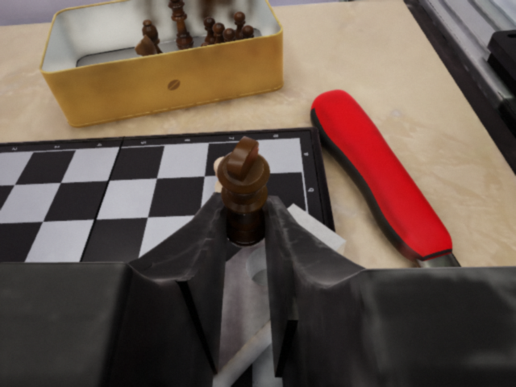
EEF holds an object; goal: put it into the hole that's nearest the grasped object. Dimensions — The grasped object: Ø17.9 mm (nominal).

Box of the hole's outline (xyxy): [246, 246, 290, 285]
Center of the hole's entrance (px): x=267, y=265

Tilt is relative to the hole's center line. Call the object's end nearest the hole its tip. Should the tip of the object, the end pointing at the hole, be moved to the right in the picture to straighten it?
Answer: Yes

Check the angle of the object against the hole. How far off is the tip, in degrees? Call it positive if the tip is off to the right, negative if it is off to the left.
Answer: -3°
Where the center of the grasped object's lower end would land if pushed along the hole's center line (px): x=249, y=250
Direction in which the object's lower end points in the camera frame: [-0.01, 0.51, 0.86]
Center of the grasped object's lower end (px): x=245, y=229

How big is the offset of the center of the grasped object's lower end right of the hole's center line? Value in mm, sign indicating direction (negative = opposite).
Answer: -7.7
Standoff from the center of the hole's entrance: 17.0 mm

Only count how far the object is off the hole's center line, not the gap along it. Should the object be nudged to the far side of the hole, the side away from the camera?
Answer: No

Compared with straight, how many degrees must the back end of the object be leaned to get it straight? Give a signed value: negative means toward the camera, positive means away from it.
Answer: +9°
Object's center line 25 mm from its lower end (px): x=244, y=200
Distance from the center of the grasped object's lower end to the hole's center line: 11.6 mm
